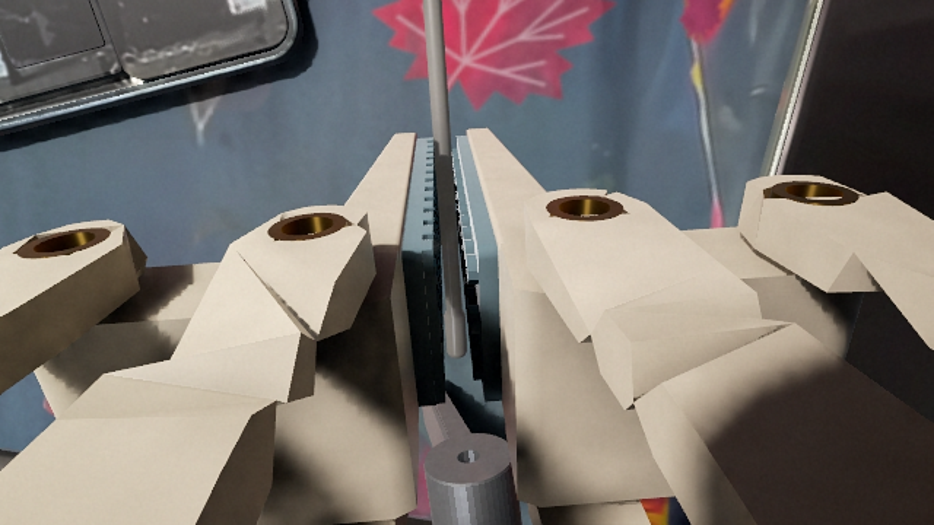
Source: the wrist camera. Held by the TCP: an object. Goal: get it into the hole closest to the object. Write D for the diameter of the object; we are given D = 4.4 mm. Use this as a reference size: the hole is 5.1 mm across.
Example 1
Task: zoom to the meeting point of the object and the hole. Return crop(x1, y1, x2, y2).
crop(260, 155, 630, 525)
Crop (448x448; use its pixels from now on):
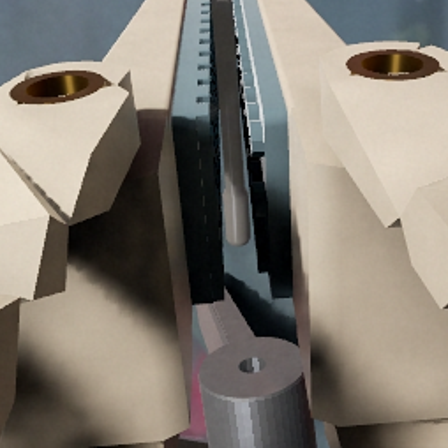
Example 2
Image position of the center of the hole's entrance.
[252, 365]
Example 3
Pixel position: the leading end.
[239, 241]
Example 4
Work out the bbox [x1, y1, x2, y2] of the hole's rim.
[238, 357, 265, 373]
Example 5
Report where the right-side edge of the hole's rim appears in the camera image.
[266, 363]
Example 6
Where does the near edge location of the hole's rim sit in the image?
[253, 373]
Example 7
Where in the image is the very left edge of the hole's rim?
[238, 367]
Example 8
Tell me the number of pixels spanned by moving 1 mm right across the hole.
5.5
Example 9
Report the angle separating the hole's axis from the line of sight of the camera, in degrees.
59
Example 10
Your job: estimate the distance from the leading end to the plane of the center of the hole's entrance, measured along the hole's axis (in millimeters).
23.7
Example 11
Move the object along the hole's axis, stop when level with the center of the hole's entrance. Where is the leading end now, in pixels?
[255, 365]
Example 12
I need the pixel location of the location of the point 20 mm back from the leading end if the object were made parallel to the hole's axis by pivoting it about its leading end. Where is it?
[224, 130]
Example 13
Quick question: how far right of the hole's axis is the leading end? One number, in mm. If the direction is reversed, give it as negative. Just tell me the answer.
0.6
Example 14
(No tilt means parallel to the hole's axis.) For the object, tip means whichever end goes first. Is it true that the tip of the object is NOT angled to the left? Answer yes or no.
no
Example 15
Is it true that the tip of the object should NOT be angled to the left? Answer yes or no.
yes
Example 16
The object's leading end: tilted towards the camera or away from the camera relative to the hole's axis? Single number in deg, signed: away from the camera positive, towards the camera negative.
5
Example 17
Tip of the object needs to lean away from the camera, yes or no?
No
